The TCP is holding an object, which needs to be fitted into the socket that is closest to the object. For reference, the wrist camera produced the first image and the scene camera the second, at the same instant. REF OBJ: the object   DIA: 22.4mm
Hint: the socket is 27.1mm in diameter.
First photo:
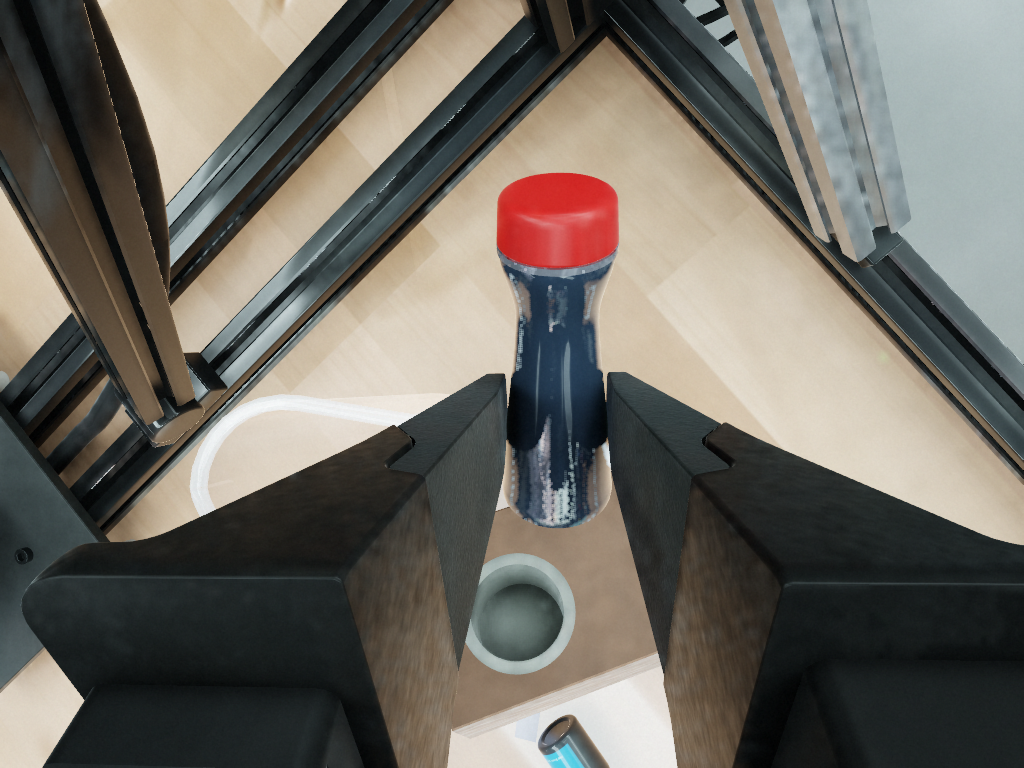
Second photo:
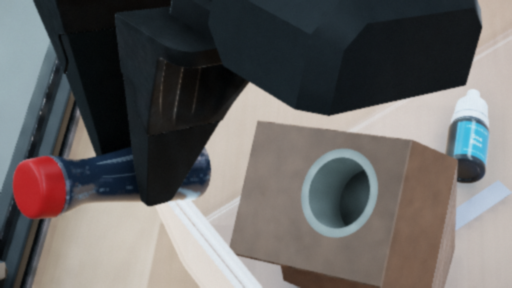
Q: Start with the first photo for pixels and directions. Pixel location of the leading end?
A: (556, 487)

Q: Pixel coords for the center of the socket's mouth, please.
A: (516, 610)

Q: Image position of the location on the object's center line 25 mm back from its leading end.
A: (556, 393)

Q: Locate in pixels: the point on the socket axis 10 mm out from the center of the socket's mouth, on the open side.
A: (514, 602)

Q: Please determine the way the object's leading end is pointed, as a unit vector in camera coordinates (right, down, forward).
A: [0.04, 0.79, 0.61]

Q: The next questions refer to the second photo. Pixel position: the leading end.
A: (190, 166)

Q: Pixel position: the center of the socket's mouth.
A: (338, 192)

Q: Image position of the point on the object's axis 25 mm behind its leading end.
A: (130, 175)

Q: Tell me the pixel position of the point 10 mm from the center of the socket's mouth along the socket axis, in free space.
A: (324, 187)

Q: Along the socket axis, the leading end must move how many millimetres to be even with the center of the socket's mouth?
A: 67.1 mm

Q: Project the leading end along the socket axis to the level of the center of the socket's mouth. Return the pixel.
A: (302, 200)

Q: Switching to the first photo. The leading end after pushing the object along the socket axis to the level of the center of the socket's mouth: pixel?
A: (560, 576)

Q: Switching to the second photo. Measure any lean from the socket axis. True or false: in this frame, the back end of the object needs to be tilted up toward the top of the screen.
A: True

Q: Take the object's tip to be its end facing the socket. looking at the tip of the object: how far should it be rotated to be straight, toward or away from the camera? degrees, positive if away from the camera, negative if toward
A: +6°

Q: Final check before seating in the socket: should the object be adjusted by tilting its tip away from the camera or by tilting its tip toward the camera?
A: It should be adjusted by tilting its tip 6° away from the camera.

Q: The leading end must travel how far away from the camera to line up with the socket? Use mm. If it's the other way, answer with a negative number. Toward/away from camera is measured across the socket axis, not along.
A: -14.8

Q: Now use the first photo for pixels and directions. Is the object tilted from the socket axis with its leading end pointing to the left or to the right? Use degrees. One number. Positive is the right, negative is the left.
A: -2
